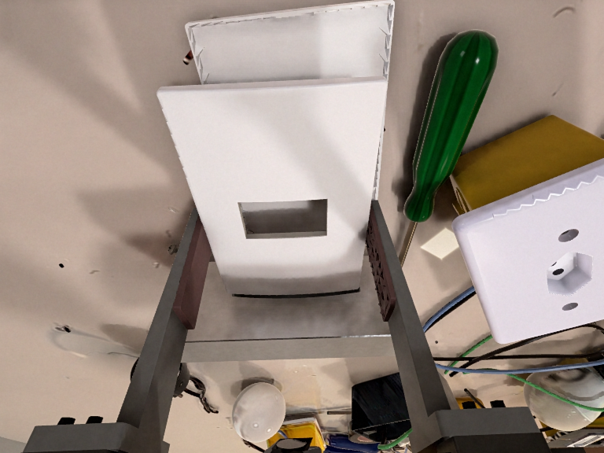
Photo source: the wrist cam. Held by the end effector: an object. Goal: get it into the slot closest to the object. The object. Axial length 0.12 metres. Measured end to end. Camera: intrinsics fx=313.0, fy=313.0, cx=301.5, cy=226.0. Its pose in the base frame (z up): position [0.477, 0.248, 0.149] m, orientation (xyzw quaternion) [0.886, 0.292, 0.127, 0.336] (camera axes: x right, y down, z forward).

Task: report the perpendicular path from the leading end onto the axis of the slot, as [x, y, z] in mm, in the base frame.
[1.3, 1.0, -3.8]
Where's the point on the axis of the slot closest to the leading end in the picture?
(295, 285)
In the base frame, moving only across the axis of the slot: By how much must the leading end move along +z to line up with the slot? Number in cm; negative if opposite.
-0.4
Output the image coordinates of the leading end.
(292, 290)
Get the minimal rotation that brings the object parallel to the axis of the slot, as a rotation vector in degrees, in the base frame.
[-1, -1, 0]
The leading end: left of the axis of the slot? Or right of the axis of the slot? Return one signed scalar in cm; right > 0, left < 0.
-0.2
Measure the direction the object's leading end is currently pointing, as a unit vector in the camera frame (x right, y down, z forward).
[0.04, 0.73, 0.68]
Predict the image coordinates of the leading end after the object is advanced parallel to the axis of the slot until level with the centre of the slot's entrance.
(293, 298)
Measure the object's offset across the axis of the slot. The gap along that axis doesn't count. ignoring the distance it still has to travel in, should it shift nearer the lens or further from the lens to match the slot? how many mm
further from the lens, 4 mm
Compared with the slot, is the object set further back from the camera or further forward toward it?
Further forward
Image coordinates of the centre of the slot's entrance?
(295, 293)
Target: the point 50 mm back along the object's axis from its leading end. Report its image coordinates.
(286, 231)
